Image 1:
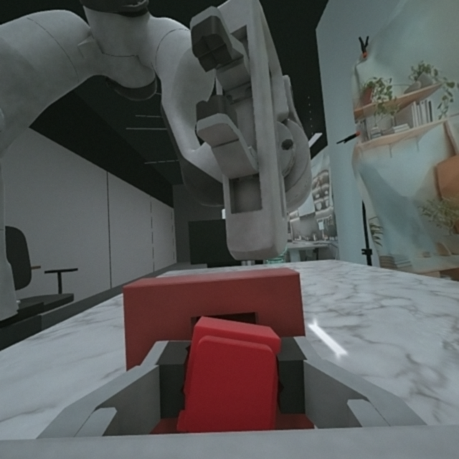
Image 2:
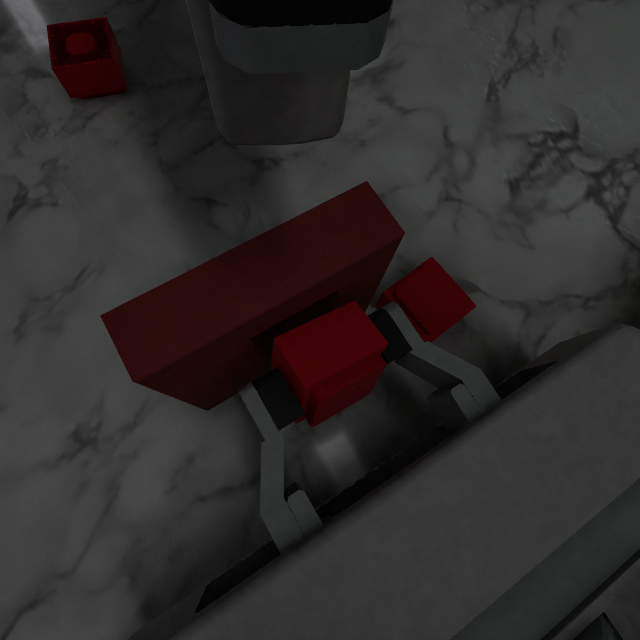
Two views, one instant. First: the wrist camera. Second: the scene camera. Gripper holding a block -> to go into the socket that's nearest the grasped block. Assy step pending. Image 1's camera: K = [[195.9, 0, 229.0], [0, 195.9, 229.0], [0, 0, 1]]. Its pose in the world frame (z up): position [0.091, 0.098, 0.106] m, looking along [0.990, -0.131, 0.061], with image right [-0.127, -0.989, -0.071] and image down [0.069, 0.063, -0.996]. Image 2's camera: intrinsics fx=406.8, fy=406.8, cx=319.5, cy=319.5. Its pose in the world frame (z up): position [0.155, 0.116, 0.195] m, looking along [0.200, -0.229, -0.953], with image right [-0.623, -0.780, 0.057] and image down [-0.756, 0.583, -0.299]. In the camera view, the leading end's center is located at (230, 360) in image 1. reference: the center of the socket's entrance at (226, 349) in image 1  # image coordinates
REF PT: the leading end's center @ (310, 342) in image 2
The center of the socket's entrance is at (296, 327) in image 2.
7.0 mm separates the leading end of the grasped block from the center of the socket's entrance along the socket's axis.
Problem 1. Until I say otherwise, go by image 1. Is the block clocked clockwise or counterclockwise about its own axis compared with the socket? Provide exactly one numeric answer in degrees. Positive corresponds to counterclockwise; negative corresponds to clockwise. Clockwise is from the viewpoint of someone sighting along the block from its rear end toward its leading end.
-13

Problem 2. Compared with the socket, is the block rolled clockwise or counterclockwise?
Clockwise

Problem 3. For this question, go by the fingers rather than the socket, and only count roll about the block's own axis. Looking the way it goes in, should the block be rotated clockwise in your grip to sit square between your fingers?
No

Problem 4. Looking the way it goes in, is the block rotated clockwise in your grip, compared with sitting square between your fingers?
Yes

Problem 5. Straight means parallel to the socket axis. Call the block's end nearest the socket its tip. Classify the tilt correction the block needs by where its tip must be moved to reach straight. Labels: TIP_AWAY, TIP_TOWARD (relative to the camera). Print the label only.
TIP_TOWARD

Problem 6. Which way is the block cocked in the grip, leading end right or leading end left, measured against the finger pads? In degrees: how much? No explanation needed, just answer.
Left, 1°

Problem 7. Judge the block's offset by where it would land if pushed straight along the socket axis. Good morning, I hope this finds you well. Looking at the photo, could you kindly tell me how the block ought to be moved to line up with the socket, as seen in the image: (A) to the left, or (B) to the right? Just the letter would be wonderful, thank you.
A

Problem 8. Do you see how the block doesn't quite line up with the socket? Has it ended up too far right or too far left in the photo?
It's ended up too far right.
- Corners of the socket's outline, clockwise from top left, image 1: (190, 317), (258, 311), (264, 382), (194, 388)
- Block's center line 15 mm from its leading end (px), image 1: (231, 376)
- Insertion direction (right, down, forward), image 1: [0.00, 0.06, 1.00]
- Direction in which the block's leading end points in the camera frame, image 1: [-0.01, 0.25, 0.97]
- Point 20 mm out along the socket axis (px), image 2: (325, 375)
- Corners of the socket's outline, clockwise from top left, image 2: (251, 338), (339, 289), (331, 318), (260, 359)
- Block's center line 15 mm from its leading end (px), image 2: (333, 375)
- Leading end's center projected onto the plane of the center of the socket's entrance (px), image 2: (300, 325)
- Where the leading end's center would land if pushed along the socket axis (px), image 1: (230, 351)

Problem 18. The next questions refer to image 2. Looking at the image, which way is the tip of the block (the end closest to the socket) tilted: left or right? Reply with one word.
left

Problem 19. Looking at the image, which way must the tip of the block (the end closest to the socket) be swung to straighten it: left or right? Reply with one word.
right
